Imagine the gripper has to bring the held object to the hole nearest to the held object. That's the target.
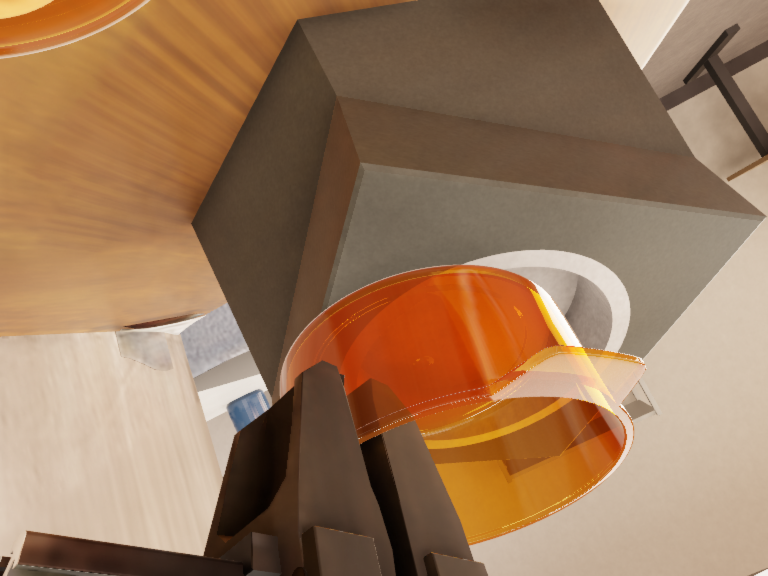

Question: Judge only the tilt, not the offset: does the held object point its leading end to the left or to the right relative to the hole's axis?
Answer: Right
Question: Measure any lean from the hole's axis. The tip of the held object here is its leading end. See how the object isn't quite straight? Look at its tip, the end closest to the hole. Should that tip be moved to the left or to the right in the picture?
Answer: Left
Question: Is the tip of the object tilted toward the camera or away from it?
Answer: toward
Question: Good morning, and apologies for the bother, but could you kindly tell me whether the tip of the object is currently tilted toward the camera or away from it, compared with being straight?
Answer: Toward
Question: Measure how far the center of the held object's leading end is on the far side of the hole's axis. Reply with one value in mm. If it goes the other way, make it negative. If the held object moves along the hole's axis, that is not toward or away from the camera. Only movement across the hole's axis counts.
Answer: -20
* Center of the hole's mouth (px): (486, 366)
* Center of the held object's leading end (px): (422, 361)
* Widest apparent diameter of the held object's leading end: 280 px
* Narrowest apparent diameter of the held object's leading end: 160 px
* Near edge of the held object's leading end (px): (380, 275)
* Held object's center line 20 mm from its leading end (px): (440, 423)
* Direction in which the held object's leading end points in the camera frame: [-0.19, -0.71, 0.68]
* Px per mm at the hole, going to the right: 3.2
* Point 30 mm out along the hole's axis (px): (524, 452)
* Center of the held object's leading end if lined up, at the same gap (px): (490, 376)
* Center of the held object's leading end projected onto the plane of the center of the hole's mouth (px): (418, 351)
